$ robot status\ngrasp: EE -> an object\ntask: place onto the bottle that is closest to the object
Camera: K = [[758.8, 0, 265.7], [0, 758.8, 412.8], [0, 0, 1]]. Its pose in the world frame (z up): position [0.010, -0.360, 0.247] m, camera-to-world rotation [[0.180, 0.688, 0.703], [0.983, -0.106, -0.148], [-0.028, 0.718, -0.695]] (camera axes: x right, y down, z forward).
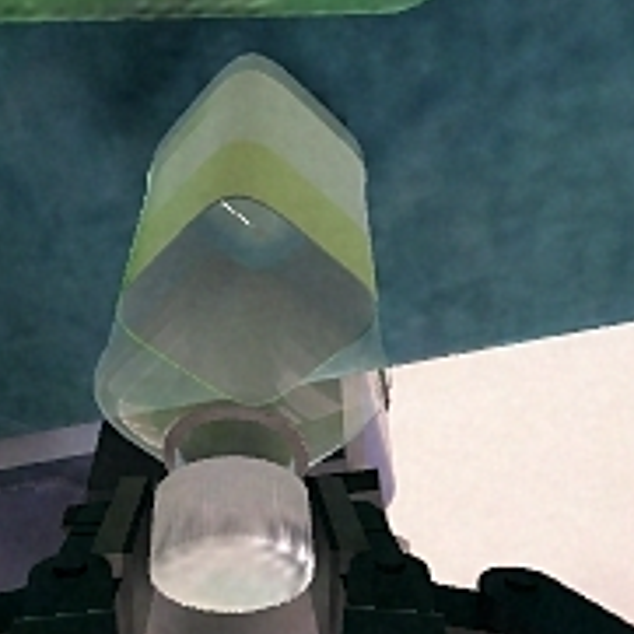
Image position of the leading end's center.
(232, 501)

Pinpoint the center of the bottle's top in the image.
(235, 460)

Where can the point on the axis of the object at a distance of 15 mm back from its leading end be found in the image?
(231, 566)

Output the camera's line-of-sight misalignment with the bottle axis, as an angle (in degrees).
50°

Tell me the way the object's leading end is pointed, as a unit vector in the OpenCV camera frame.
[-0.03, -0.77, 0.64]

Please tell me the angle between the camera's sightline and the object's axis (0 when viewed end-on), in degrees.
57°

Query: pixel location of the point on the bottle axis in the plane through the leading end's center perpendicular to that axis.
(232, 502)

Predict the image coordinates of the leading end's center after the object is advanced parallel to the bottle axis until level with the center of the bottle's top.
(235, 459)

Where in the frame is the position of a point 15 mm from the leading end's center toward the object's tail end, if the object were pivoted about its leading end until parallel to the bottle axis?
(227, 563)

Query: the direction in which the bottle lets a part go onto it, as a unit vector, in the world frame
[0.00, 0.00, -1.00]

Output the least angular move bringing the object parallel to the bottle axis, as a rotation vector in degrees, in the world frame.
[2, -5, 0]

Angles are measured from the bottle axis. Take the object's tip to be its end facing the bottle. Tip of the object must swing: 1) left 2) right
2

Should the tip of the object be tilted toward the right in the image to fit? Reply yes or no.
yes

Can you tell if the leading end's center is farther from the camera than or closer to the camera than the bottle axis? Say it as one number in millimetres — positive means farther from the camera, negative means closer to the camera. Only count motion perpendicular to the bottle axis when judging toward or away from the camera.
-0.2

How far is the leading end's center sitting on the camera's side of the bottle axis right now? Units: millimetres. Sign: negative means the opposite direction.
+0.2

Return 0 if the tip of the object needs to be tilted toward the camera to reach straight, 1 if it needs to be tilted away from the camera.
1

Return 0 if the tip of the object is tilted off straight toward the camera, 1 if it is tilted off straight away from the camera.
0

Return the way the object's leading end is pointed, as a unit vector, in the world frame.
[-0.08, -0.04, -1.00]
